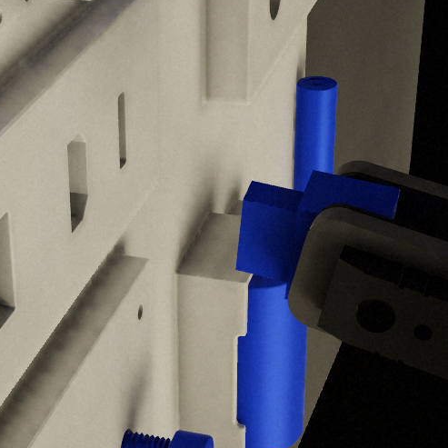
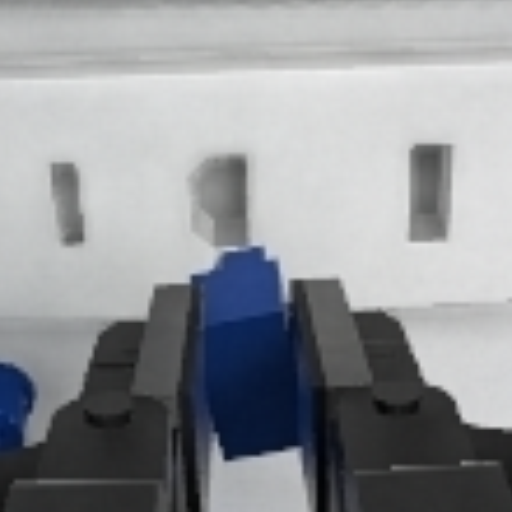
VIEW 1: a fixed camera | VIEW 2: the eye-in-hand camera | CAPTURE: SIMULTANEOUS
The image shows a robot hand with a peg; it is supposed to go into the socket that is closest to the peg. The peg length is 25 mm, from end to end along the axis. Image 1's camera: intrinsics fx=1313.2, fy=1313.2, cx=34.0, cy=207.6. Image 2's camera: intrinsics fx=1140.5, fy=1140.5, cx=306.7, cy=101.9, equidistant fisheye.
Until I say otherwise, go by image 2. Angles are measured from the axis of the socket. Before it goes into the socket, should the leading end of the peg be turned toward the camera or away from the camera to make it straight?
toward
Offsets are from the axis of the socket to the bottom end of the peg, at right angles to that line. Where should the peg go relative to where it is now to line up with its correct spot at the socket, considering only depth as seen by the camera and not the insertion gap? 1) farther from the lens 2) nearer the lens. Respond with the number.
1
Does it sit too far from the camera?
No.
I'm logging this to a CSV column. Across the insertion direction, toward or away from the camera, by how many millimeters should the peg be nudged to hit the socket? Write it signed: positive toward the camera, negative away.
-2.7
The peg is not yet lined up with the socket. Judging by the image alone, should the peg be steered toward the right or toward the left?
Toward the left
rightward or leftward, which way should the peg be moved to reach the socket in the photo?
leftward
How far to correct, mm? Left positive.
4.6 mm
